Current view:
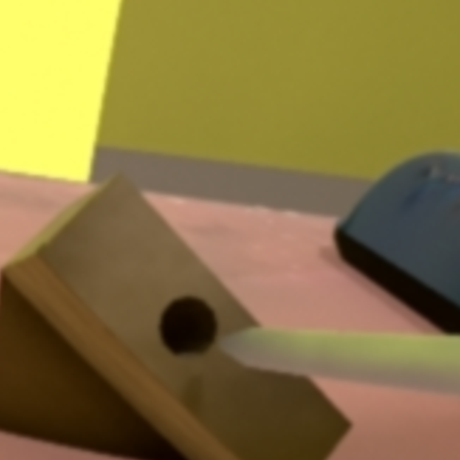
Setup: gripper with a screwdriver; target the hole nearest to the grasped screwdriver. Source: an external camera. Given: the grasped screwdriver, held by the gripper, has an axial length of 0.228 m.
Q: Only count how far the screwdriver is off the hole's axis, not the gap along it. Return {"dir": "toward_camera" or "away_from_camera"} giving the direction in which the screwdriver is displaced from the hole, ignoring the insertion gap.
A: {"dir": "away_from_camera"}
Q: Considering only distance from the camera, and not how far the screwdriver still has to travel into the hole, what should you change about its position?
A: Move it closer to the camera
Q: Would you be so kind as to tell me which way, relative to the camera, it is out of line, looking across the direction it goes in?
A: Away from the camera
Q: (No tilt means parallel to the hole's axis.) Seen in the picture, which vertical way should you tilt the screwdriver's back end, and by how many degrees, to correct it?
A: Up, 2°
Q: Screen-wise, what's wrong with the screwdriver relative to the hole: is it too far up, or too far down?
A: It's too far down on the screen.
